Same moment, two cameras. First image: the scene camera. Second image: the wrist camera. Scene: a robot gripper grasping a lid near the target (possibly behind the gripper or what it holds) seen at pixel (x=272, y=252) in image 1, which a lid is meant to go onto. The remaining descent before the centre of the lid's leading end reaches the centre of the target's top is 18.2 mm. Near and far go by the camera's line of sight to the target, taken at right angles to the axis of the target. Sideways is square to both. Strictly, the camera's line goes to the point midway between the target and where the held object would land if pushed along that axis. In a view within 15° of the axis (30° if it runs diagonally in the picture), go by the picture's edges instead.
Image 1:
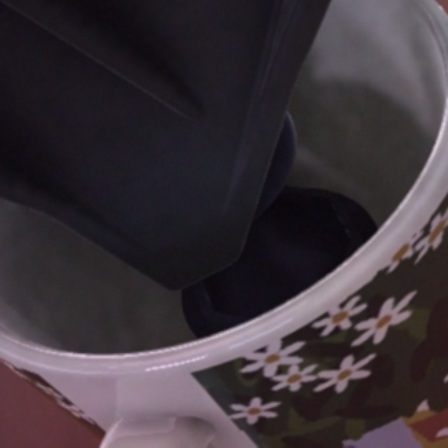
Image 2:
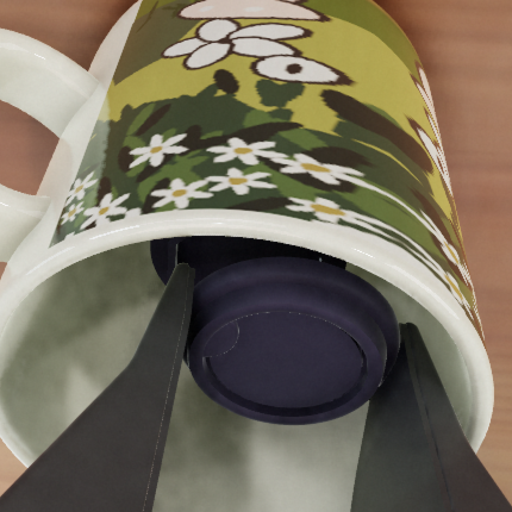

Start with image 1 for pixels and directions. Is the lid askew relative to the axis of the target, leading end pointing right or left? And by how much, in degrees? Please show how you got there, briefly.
Leading end at (187,168)
10 mm back along its center line: (162,124)
If it were straight, that would be at (161,124)
The difference has a component of 1.6 px right
At about 6.73 px/mm, that's 1.6 / 6.73 = 0.2 mm
Its back end leans asin(0.2 / 10) = 1° that way, so its leading end points left
So: 1 degree left
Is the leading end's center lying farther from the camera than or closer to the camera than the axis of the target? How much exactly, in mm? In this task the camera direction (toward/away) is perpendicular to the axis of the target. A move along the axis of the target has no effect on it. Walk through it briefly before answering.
Image 1: leading end at (187,168), target at (272,252)
Image 2: leading end at (286,334), target at (246,273)
Let g be the gap along the axis, d the offset away from image 1's camera, and s the offset to the right in image 1
s ≈ -4.9 mm
In image 1 it looks 18.0 mm out along the axis: 0.69 g + 0.73 d + 0.01 s = 18.0
In image 2 it looks 7.4 mm across the axis (right is positive): 1.0 d + 0.05 s = 7.4
Solving: g = 18.1 mm, d = 7.6 mm
So: 7.6 mm farther
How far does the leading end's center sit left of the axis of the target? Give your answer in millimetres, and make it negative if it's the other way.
4.9
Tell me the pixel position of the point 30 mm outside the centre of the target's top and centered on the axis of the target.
(201,127)
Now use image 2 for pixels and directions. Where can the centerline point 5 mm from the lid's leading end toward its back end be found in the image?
(285,357)
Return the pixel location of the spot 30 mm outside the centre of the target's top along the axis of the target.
(234,406)
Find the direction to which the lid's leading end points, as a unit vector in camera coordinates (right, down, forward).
[0.13, -0.73, 0.67]
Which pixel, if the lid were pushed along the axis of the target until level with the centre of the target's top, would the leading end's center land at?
(290,256)
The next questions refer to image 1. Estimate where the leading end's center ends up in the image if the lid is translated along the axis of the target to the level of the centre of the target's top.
(230,238)
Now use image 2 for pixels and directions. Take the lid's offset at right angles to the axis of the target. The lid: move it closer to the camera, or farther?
Farther
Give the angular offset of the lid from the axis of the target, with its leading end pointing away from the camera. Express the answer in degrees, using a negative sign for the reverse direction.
-1
